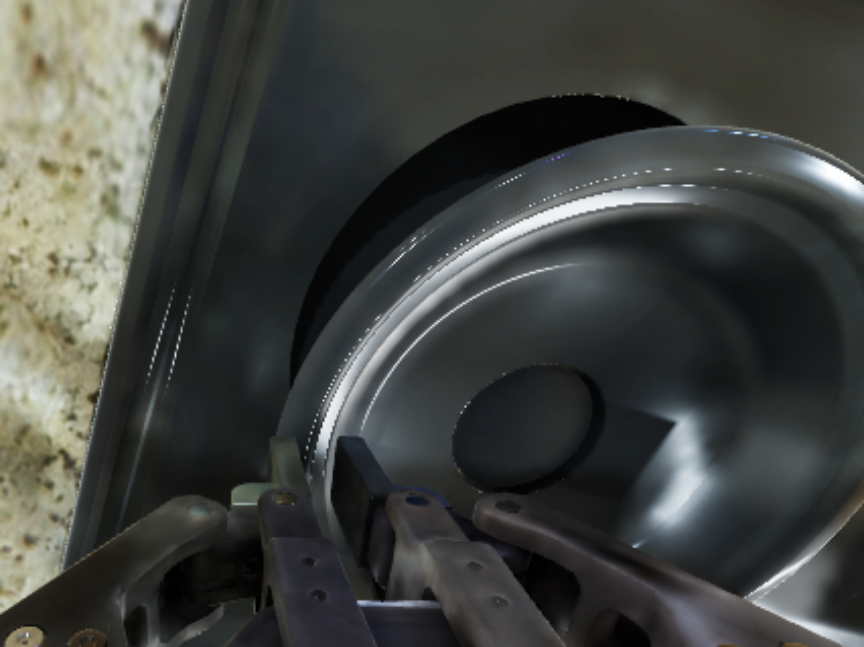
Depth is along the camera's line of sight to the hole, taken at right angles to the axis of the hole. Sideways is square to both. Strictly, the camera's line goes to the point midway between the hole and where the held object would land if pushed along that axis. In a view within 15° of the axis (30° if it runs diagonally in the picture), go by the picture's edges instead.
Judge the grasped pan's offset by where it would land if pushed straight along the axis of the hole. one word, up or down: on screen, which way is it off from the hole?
down

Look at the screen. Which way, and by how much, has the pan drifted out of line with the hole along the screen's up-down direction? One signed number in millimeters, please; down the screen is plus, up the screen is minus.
+17.1 mm
